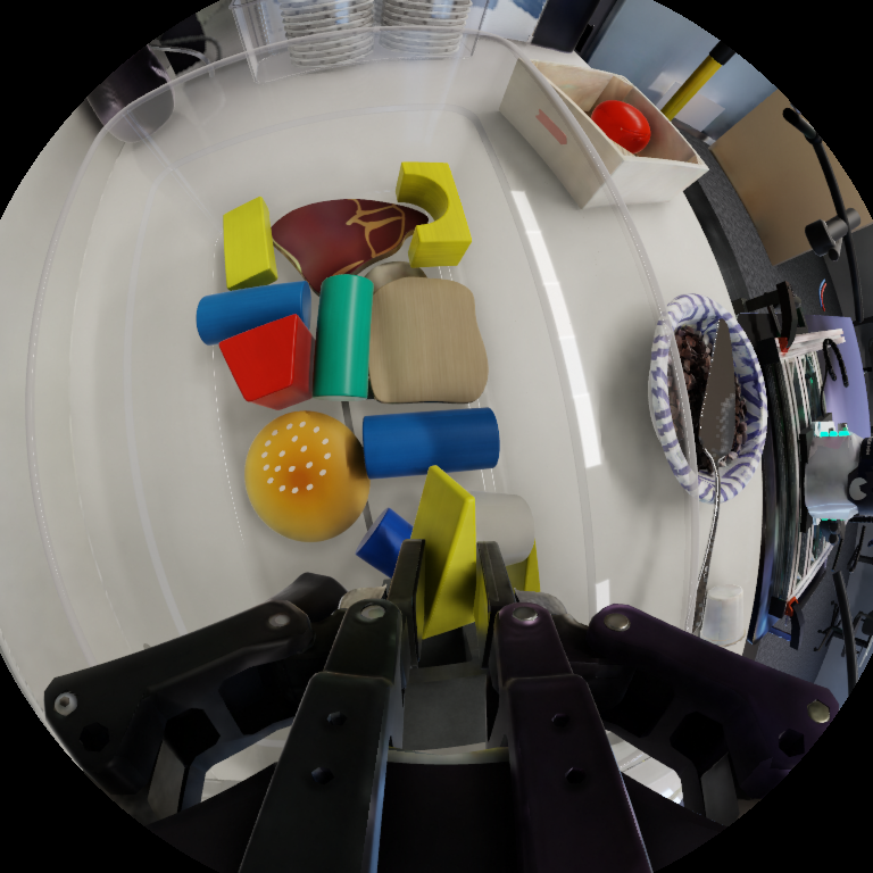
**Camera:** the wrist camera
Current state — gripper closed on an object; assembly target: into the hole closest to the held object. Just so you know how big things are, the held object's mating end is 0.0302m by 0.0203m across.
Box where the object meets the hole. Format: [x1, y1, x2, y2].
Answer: [300, 430, 590, 720]
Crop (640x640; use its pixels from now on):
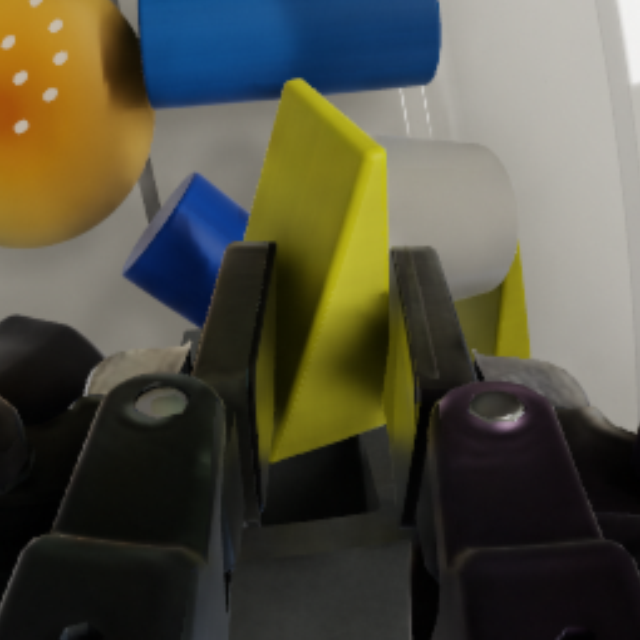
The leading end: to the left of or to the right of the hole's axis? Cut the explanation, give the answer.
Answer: right
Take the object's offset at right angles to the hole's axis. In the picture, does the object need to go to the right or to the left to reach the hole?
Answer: It needs to go to the left.
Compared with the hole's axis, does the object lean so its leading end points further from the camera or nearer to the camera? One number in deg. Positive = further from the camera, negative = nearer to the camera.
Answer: 16
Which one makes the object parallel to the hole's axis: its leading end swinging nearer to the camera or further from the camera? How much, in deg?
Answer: nearer, 16 degrees
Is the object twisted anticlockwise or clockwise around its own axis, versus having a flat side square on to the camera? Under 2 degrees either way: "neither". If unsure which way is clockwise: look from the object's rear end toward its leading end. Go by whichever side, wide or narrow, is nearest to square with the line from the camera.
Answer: anticlockwise
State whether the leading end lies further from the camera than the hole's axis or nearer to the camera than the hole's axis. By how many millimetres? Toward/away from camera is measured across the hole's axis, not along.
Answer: further, 0.3 mm
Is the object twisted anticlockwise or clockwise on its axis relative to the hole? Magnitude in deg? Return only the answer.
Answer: anticlockwise, 16 degrees
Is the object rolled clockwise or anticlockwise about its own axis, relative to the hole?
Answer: anticlockwise
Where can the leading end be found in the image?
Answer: (296, 385)
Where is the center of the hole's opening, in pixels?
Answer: (304, 466)
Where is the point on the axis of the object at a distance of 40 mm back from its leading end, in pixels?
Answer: (269, 171)
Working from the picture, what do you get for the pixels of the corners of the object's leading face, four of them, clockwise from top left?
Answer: (213, 347), (318, 318), (392, 425), (267, 467)
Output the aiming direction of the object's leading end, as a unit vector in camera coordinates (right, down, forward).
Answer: [0.09, 0.96, 0.26]
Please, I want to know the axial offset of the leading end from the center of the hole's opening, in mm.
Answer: 16.3 mm
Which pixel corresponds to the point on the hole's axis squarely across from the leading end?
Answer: (292, 386)
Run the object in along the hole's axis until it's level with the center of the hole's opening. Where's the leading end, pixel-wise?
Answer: (308, 465)
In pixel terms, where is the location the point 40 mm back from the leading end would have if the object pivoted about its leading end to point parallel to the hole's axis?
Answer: (263, 147)
